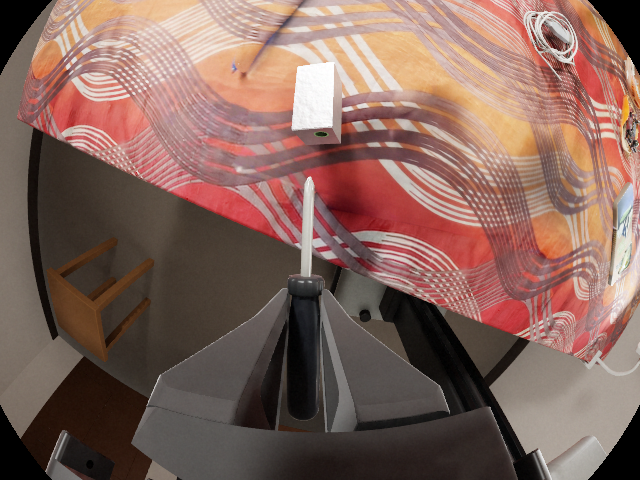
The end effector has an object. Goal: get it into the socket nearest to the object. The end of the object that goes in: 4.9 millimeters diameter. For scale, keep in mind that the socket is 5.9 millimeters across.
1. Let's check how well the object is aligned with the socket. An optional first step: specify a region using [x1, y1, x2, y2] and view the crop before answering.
[250, 90, 420, 260]
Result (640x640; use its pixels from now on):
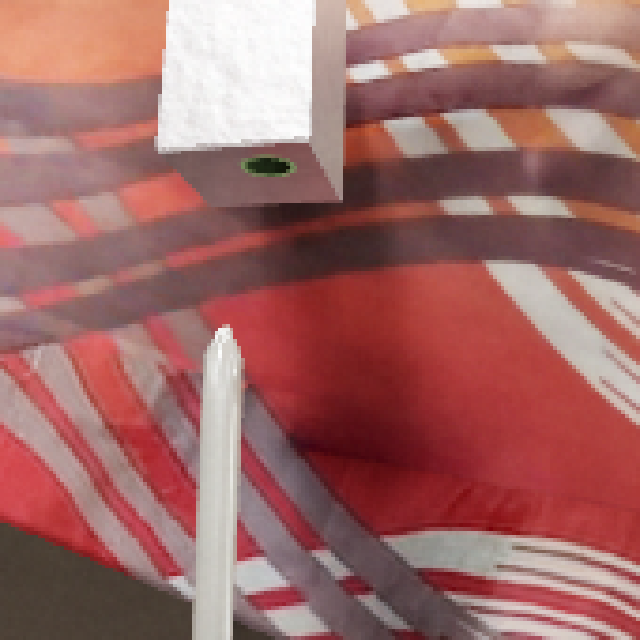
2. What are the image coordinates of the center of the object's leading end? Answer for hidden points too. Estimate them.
(225, 327)
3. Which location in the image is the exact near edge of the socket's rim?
(269, 158)
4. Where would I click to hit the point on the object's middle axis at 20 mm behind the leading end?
(217, 492)
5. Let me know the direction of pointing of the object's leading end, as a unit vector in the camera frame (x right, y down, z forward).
[0.04, -1.00, -0.04]
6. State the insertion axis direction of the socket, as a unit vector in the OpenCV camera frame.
[0.04, -1.00, -0.03]
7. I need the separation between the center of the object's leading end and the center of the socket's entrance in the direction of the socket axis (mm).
23 mm
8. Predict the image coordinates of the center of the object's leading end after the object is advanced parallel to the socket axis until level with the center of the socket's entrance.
(234, 154)
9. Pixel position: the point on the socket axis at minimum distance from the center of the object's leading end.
(260, 335)
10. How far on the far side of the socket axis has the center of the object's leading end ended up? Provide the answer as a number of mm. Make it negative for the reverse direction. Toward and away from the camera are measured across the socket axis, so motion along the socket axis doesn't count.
-4
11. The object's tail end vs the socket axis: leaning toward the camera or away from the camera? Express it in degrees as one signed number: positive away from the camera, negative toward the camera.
0
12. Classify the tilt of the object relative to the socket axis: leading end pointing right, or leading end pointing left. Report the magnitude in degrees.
0°
